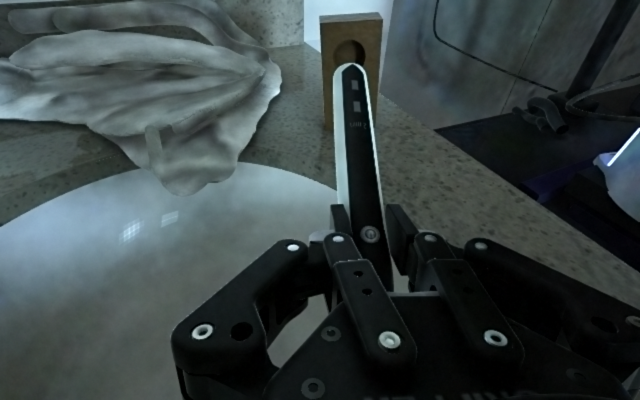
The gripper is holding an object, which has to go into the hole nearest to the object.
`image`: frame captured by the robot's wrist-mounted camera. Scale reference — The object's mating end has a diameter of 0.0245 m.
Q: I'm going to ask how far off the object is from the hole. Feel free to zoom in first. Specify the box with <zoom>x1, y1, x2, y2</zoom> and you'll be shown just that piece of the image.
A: <zoom>220, 0, 450, 230</zoom>
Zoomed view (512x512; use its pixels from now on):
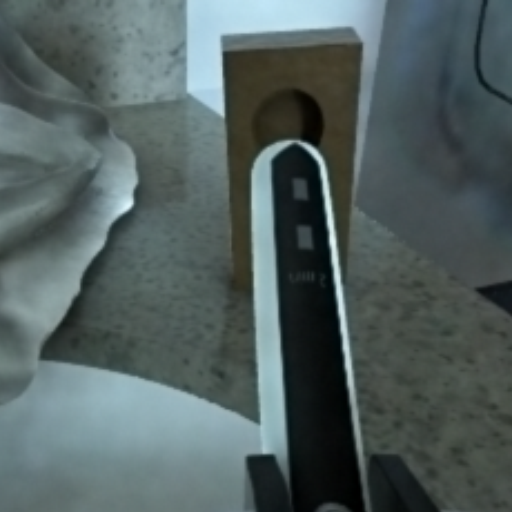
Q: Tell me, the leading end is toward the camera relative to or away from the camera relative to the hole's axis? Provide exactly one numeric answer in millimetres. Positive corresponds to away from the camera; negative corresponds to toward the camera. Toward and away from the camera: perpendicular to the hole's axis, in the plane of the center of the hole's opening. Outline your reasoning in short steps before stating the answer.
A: Leading end at x=287, y=168, hole at x=287, y=128
Gap along the axis ≈ 52.2 mm
Pushed straight in, it lands at x=274, y=115
Its miss has a component of 16.6 px toward the camera
Scale that way ≈ 2.73 px/mm
Offset = 16.6 / 2.73 = 6.1 mm
=> -6.1
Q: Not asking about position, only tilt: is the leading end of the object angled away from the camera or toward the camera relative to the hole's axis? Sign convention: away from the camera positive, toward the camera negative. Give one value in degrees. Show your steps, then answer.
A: Leading end at x=287, y=168
50 mm back along its center line: x=299, y=292
If it were straight, that would be at x=305, y=239
The difference has a component of 53.8 px away from the camera
At about 3.24 px/mm, that's 53.8 / 3.24 = 16.6 mm
Its rear end leans asin(16.6 / 50) = 19° that way, so its leading end points toward the camera
=> -19
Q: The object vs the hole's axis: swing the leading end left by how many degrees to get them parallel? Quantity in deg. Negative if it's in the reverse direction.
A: 6
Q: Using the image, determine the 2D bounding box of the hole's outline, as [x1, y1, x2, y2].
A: [250, 88, 324, 166]
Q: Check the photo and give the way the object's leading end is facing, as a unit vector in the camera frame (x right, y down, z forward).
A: [-0.03, -0.89, 0.46]
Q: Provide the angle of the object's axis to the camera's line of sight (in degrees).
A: 42
